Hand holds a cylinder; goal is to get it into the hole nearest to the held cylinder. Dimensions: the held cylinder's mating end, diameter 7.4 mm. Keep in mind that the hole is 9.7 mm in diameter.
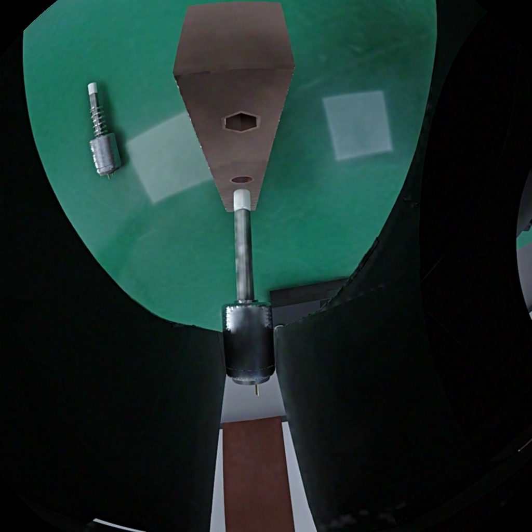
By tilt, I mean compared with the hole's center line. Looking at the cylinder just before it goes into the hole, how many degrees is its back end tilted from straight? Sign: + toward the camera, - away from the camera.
+11.7°
